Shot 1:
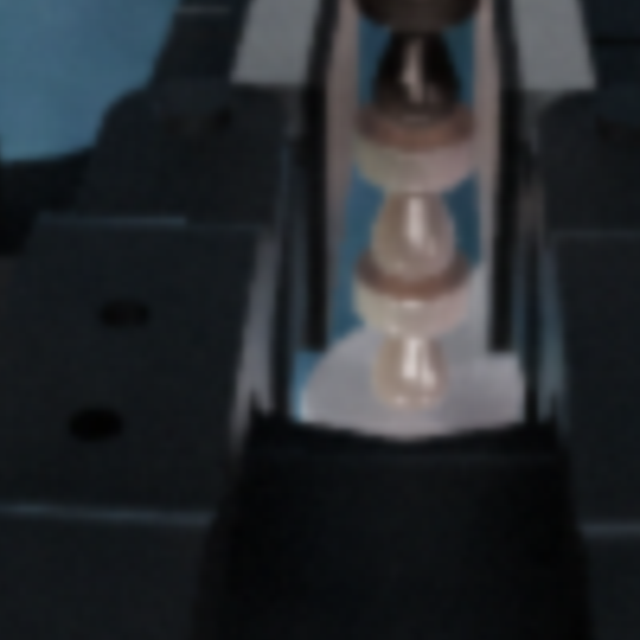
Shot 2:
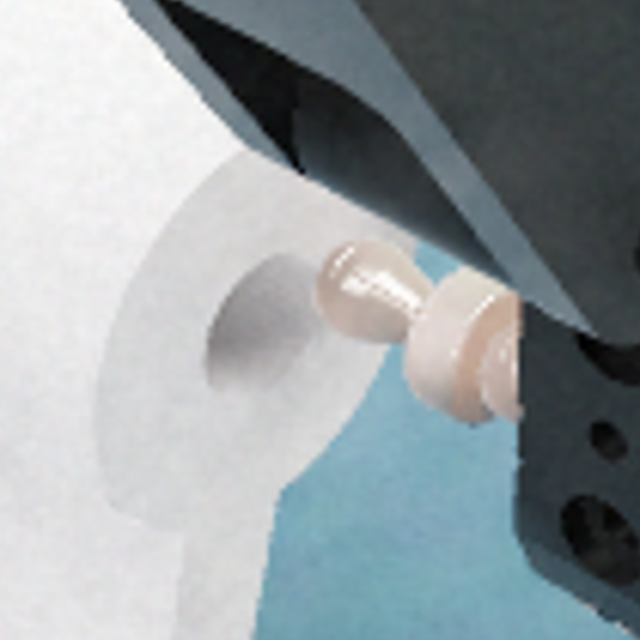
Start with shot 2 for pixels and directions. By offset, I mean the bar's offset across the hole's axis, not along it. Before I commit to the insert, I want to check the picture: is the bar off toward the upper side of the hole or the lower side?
It's off toward the upper side in the picture.

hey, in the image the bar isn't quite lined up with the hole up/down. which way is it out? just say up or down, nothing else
up

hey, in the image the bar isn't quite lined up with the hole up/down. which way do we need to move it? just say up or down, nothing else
down

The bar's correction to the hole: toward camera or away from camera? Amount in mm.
Toward camera, 3 mm.

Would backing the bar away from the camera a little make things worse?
Yes

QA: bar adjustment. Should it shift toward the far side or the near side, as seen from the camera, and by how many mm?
Near side, 3 mm
